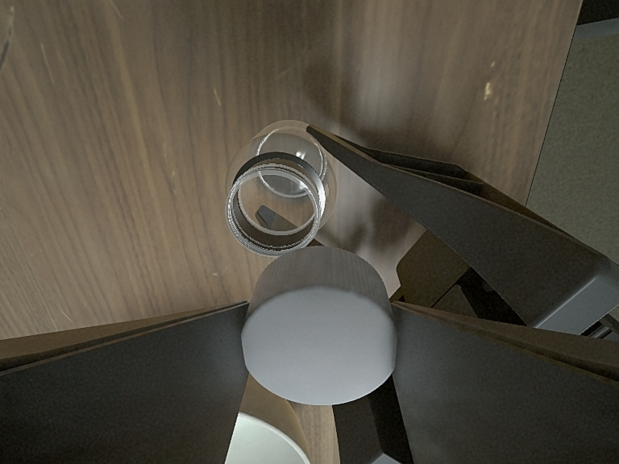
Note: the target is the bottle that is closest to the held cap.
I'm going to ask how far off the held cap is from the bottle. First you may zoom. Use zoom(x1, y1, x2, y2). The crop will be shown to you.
zoom(160, 90, 470, 400)
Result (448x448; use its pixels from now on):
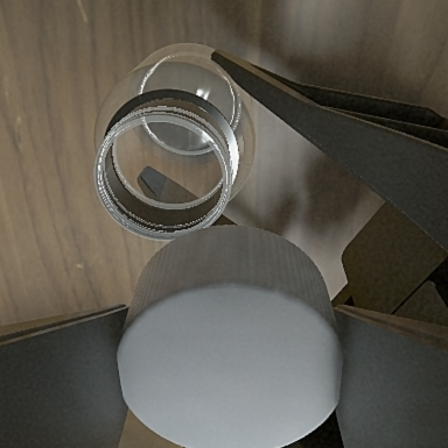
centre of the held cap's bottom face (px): (234, 310)
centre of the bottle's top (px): (162, 182)
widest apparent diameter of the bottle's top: 141 px
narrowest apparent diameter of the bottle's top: 127 px
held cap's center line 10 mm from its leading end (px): (235, 346)
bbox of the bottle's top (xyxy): [93, 114, 231, 242]
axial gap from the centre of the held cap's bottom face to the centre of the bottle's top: 29.1 mm
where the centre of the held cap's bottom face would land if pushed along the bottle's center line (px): (234, 235)
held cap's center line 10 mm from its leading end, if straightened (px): (235, 346)

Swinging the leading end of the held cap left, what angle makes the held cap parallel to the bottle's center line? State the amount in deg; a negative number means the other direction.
0

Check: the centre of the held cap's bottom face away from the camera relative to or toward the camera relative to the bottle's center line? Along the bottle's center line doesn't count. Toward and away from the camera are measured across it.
away

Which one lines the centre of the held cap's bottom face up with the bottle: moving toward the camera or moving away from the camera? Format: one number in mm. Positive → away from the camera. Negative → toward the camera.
-11.7

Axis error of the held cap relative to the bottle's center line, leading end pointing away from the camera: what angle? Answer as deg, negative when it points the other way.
0

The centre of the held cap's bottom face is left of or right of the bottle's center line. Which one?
right

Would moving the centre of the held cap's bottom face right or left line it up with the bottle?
left
